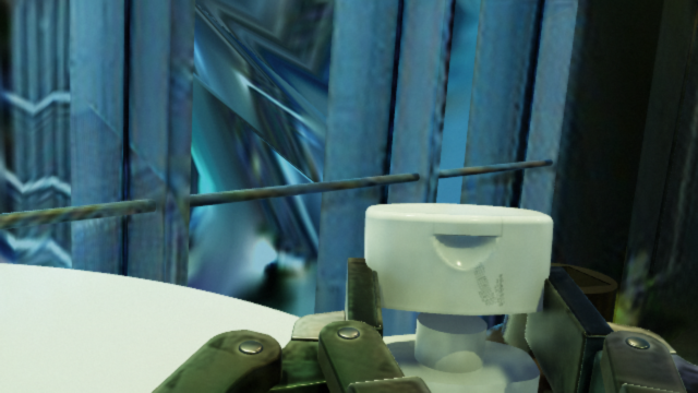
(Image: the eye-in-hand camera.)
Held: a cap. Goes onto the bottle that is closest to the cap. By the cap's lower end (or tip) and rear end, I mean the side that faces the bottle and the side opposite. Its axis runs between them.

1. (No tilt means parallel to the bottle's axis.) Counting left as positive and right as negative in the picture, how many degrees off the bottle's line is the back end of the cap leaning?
2°

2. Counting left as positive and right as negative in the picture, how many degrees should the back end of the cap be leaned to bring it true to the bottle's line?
-2°

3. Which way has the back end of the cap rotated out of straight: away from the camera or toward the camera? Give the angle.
Away from the camera, 5°

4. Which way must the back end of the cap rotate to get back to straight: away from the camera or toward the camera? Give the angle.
Toward the camera, 5°

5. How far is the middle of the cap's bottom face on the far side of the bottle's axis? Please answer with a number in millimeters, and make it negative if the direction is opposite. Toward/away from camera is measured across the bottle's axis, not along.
-0.3

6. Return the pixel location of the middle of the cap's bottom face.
(453, 299)

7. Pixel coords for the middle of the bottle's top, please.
(452, 319)

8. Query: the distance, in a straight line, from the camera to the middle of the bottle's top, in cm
17.2 cm

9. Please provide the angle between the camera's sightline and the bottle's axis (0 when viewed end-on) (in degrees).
70°

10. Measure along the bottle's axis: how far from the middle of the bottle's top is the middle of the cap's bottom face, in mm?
5.6 mm

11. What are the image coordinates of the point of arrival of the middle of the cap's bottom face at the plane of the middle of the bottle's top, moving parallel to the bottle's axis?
(451, 320)

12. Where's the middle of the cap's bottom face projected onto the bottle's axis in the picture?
(453, 299)

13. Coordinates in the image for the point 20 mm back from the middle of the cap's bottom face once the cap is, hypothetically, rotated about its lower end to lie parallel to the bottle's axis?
(460, 224)
